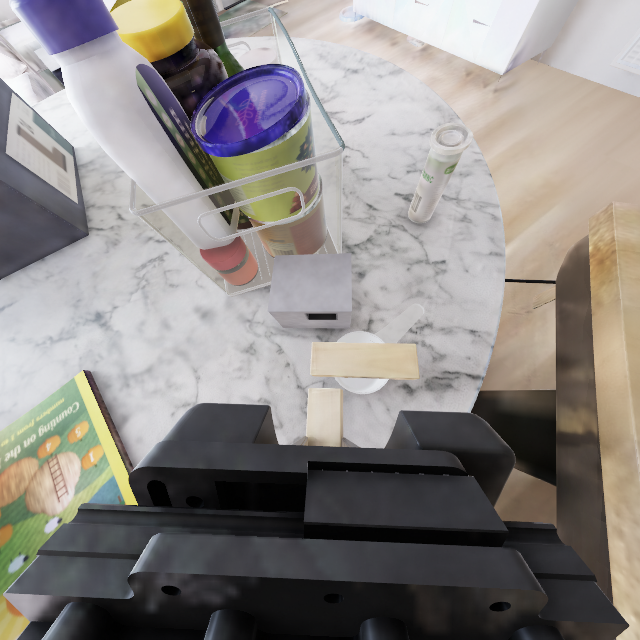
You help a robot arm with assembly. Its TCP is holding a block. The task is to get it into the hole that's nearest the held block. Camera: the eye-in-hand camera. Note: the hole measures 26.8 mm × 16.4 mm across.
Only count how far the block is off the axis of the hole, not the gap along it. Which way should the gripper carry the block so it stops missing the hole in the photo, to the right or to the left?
It should carry it to the left.
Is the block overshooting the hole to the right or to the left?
right
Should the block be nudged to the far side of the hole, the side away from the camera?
Yes
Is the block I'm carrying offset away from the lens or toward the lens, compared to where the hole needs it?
It's offset toward the lens.
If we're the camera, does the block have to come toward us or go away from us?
away from us
